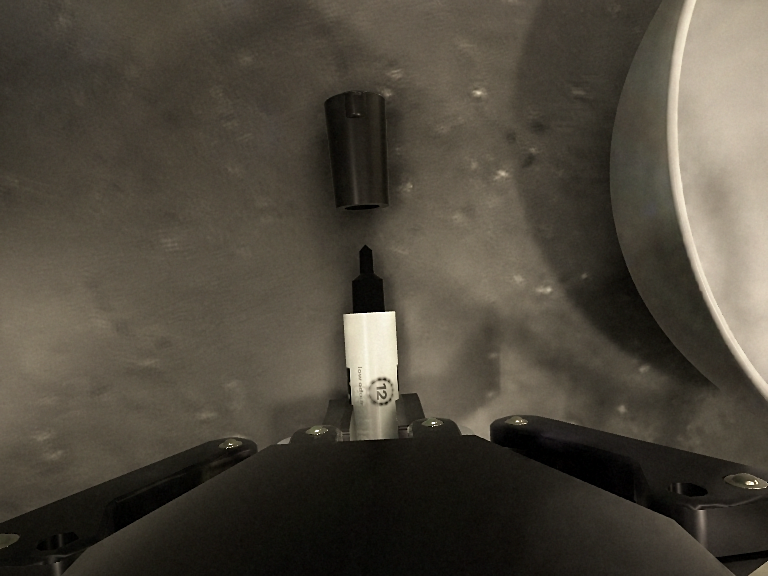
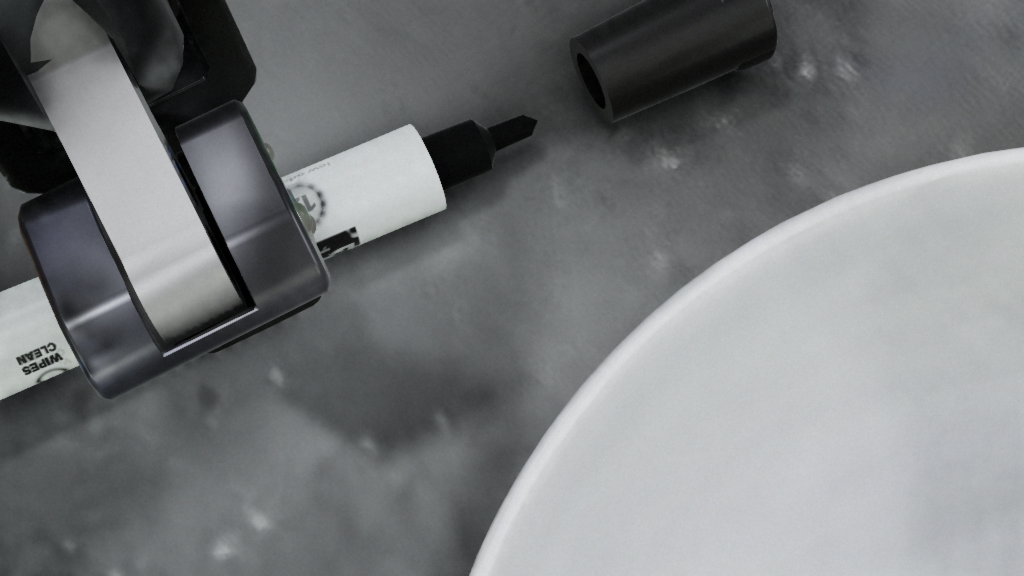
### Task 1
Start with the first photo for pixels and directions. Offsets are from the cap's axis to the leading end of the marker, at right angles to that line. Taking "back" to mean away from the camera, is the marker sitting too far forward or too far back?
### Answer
too far back

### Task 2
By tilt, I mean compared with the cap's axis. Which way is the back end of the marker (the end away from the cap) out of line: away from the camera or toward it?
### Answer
Toward it

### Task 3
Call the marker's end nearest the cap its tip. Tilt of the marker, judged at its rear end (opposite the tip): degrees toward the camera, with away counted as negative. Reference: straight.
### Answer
3°

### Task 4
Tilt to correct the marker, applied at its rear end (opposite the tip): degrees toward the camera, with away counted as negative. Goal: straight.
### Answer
-3°
